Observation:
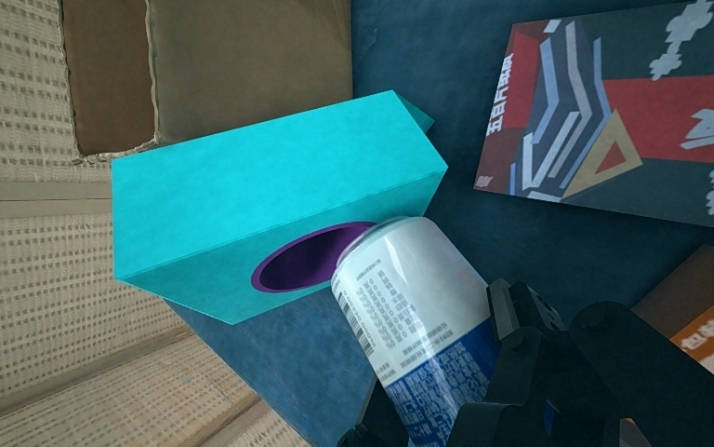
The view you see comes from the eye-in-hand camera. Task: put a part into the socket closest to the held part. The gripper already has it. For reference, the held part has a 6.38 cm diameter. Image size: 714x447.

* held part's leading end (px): (375, 246)
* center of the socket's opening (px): (323, 261)
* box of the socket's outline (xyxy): [259, 226, 379, 289]
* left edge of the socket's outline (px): (265, 287)
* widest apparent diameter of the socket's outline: 128 px
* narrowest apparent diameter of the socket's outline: 45 px
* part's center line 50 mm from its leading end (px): (433, 330)
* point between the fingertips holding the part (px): (448, 341)
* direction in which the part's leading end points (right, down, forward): [-0.50, -0.73, 0.47]
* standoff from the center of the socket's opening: 5.7 mm
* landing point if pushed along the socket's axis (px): (371, 237)
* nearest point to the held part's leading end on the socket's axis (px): (326, 270)
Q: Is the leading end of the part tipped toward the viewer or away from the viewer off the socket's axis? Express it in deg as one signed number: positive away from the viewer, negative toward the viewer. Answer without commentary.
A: 4
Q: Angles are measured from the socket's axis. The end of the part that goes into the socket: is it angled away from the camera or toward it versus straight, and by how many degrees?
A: Away from the camera, 4°
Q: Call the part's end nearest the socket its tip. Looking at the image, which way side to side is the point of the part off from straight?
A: Left
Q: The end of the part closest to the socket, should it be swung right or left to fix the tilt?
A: It should be swung right.
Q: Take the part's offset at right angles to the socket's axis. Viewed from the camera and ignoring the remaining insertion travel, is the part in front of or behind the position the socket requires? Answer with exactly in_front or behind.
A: in_front
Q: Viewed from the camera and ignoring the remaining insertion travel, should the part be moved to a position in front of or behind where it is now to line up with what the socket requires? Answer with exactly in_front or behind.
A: behind
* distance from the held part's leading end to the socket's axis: 29.9 mm
